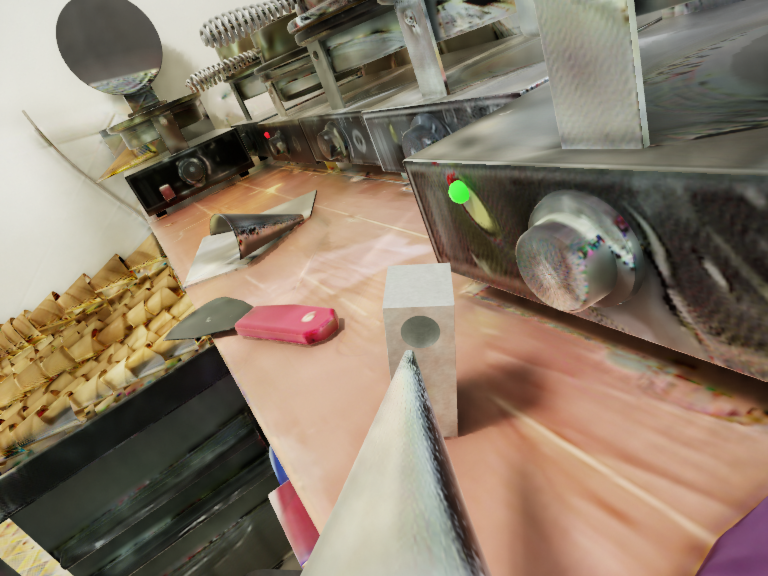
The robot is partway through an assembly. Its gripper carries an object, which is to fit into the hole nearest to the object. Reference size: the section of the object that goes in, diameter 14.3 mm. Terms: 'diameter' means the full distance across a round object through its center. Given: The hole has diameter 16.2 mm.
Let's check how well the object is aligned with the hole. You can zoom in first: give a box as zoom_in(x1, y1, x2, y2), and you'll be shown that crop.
zoom_in(280, 290, 480, 490)
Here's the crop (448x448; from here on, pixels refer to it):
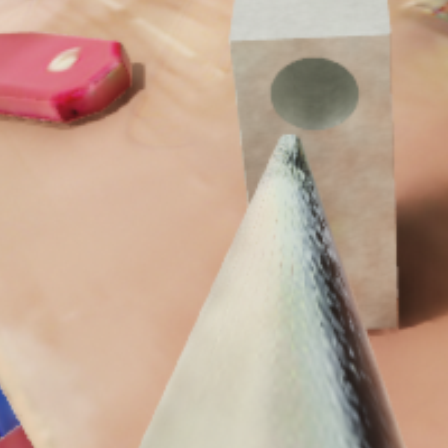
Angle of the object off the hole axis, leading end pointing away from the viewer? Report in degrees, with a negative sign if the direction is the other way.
1
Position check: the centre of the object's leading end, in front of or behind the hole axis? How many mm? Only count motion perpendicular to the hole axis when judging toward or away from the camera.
4.5 mm in front
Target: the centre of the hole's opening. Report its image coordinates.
(314, 94)
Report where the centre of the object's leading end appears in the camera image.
(290, 137)
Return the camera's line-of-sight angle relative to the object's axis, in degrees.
36
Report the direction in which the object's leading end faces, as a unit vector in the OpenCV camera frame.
[0.07, -0.48, 0.88]
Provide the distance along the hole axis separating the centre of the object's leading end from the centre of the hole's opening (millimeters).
19.0
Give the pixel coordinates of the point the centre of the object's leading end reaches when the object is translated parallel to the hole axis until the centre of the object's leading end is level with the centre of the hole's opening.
(292, 73)
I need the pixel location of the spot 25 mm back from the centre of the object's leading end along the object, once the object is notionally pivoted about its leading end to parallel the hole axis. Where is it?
(286, 240)
